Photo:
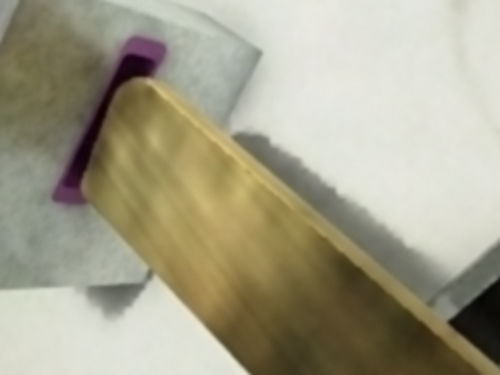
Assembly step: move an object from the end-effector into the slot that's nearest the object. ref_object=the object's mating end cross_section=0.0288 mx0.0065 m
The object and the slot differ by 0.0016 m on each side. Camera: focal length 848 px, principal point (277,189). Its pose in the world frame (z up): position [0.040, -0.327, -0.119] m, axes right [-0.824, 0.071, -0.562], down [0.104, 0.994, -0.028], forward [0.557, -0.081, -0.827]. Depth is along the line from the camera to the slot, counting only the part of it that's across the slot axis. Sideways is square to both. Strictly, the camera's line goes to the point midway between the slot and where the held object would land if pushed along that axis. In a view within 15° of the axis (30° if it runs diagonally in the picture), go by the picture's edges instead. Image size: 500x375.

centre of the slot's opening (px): (109,123)
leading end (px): (112,126)
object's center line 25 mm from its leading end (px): (168,183)
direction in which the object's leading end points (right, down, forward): [-0.55, -0.47, 0.69]
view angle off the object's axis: 35°
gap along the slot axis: 3.1 mm
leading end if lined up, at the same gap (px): (118,131)
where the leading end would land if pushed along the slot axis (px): (103,119)
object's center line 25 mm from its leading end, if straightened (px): (190,191)
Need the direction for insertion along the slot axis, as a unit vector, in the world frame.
[0.79, -0.62, 0.00]
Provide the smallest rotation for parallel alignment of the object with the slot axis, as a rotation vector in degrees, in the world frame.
[-9, -12, -3]
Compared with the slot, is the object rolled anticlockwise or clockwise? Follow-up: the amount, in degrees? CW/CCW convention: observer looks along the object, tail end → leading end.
anticlockwise, 2°
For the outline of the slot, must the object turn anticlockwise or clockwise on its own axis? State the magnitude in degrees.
clockwise, 2°
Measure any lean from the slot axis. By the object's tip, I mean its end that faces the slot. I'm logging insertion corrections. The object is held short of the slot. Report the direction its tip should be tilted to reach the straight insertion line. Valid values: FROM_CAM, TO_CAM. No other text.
TO_CAM
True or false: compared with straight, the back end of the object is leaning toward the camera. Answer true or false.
true
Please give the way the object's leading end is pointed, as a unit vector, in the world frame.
[0.79, -0.56, -0.25]
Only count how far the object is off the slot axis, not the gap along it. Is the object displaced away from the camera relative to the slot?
No
